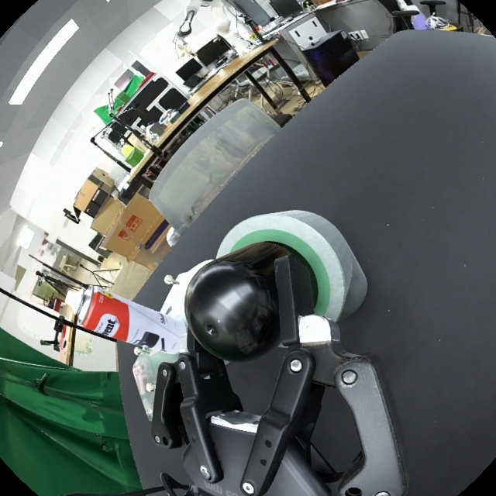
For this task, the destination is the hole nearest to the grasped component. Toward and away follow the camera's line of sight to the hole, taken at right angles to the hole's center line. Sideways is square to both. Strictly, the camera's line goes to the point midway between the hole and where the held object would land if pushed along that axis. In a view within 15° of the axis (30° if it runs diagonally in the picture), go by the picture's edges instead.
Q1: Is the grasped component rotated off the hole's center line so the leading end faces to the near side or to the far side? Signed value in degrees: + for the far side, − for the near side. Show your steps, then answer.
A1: If it were straight, the grasped component would be seen about 34° from end-on
It's seen about 33° from end-on
Its tail end leans 34 - 33 = 1° to the near side, so its leading end points to the far side
=> 1

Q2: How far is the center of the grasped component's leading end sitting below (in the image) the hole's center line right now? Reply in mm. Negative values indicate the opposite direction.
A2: -3.1

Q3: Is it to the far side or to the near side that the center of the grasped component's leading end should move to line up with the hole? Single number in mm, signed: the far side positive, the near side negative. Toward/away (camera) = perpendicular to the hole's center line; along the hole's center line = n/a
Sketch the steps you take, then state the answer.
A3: Leading end at [265, 286], hole at [271, 287]
Gap along the axis ≈ 3.0 mm
Pushed straight in, it lands at [267, 284]
Its miss has a component of 1.0 px to the far side
Scale that way ≈ 1.39 px/mm
Offset = 1.0 / 1.39 = 0.7 mm
=> -0.7

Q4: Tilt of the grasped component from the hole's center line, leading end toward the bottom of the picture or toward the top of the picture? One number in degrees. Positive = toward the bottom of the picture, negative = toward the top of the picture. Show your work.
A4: Leading end at [265, 286]
50 mm back along its center line: [215, 326]
If it were straight, that would be at [213, 325]
The difference has a component of 2.0 px toward the bottom of the picture
At about 2.36 px/mm, that's 2.0 / 2.36 = 0.8 mm
Its tail end leans asin(0.8 / 50) = 1° that way, so its leading end points toward the top of the picture
=> -1
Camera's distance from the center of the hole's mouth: 13.6 cm
